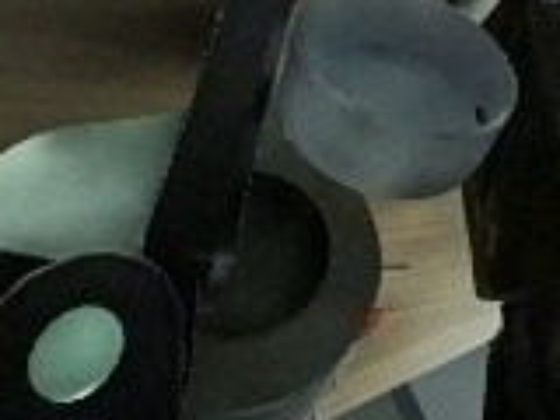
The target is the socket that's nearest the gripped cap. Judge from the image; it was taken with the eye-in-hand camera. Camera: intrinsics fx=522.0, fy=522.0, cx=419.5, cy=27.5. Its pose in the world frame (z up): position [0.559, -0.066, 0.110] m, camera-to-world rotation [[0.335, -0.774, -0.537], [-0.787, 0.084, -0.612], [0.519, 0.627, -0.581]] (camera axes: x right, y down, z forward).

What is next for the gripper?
Move the gripped cap 12.8 mm left and 2.0 mm closer to the camera. Then slide it straight in.
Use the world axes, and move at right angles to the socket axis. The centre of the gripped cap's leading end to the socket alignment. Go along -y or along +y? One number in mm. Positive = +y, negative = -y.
11.2
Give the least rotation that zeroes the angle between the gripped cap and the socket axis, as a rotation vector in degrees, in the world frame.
[0, 0, 0]
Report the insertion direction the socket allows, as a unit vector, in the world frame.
[-1.00, 0.00, 0.00]
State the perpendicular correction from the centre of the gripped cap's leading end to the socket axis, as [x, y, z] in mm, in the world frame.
[0.0, 11.2, -6.6]
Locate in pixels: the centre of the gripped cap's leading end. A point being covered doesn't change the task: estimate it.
[383, 113]
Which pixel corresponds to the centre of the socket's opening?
[242, 243]
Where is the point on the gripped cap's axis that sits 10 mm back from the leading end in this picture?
[407, 56]
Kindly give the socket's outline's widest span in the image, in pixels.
191 px
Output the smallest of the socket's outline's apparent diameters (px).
167 px
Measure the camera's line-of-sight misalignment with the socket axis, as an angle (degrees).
31.2 degrees
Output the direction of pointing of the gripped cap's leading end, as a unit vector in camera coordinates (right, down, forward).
[-0.33, 0.77, 0.54]
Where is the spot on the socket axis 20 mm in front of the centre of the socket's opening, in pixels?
[264, 163]
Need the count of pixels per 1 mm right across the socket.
6.3
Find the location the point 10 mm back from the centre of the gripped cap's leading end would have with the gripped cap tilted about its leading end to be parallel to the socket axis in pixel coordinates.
[407, 56]
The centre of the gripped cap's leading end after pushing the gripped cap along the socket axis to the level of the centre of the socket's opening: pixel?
[322, 254]
